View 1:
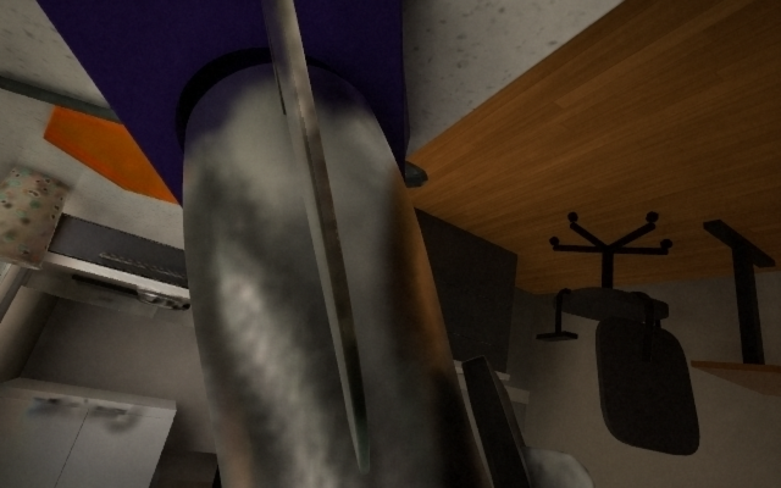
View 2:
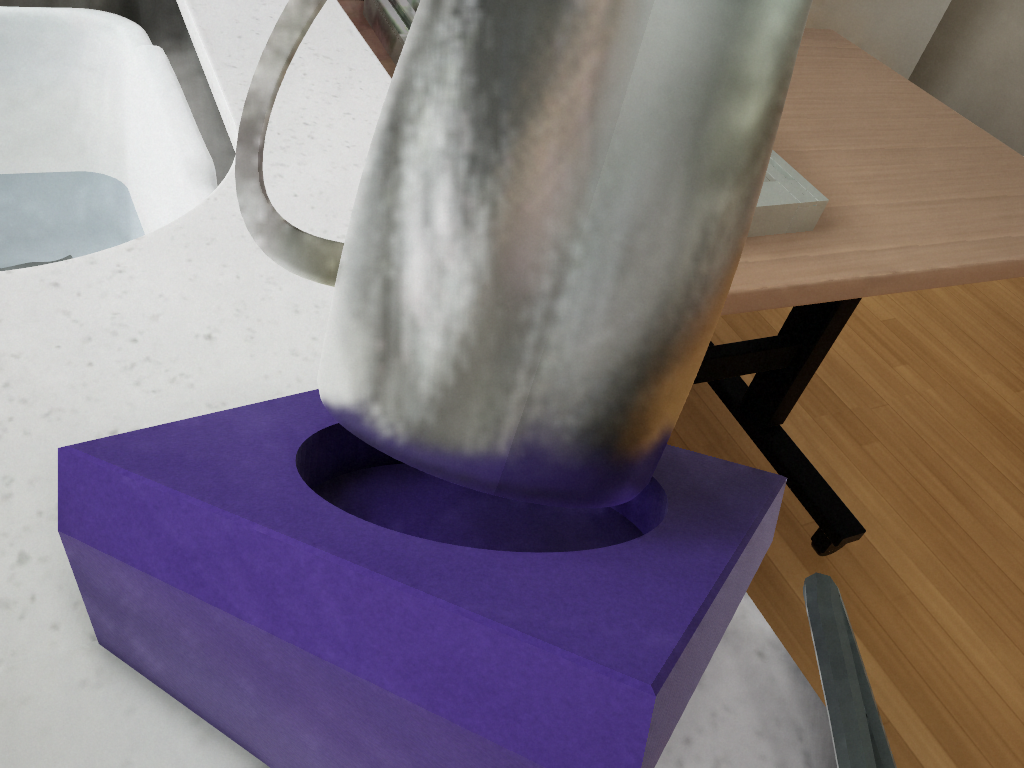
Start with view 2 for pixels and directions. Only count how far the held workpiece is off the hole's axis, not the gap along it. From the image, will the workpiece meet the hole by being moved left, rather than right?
No
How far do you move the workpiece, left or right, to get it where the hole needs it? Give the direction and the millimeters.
1.6 mm right
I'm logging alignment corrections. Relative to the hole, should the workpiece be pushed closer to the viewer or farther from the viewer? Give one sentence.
It should be pushed closer to the viewer.
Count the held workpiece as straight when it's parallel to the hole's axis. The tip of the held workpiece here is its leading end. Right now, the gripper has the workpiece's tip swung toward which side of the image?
Left
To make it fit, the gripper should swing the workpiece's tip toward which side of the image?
Right
